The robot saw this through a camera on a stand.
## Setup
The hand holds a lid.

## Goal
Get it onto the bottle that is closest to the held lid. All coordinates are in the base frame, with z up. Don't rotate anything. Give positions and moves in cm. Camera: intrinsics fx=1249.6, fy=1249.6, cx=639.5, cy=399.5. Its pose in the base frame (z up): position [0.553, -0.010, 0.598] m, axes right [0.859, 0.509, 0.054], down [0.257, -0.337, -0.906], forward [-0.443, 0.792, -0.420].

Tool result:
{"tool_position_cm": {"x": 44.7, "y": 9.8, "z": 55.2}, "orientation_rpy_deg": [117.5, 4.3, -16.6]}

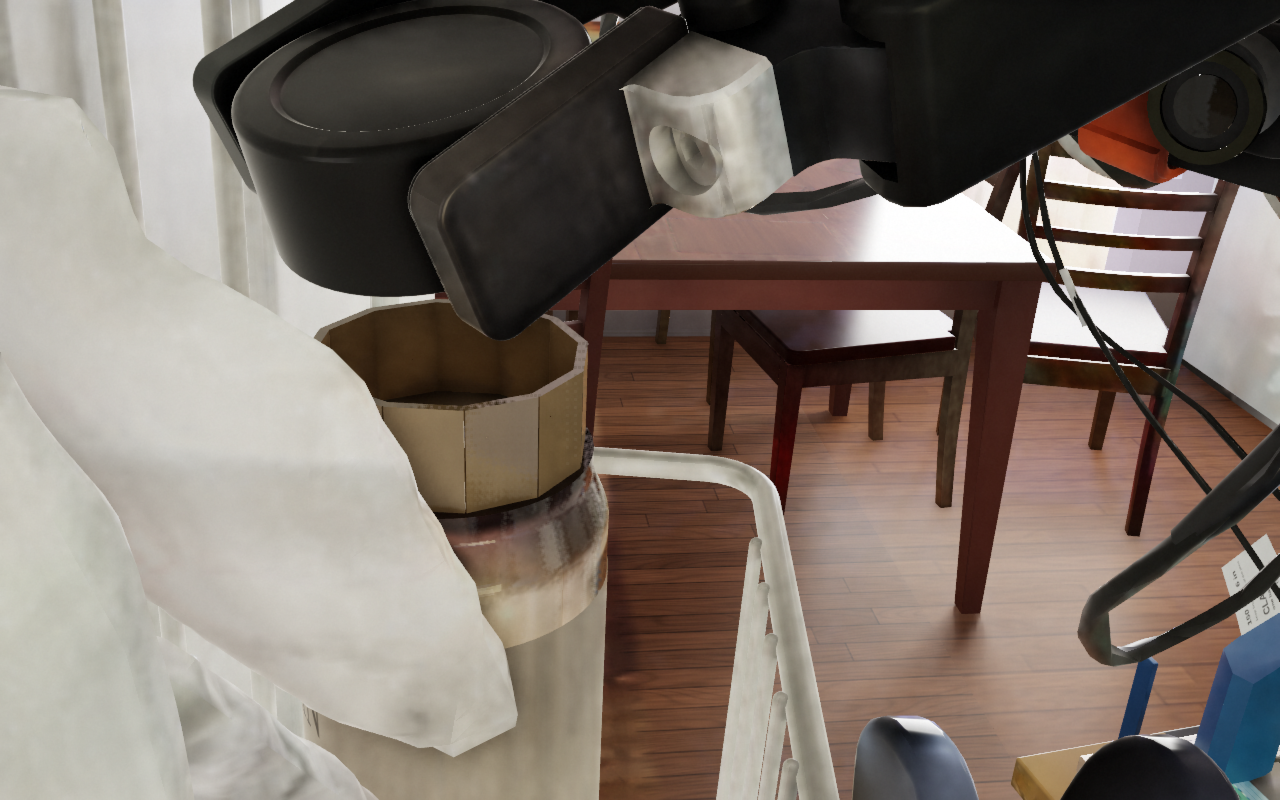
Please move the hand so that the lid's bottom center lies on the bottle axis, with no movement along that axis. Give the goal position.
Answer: {"x": 44.8, "y": 9.8, "z": 55.2}
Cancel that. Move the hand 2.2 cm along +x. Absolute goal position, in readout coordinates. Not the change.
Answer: {"x": 46.9, "y": 9.8, "z": 55.2}
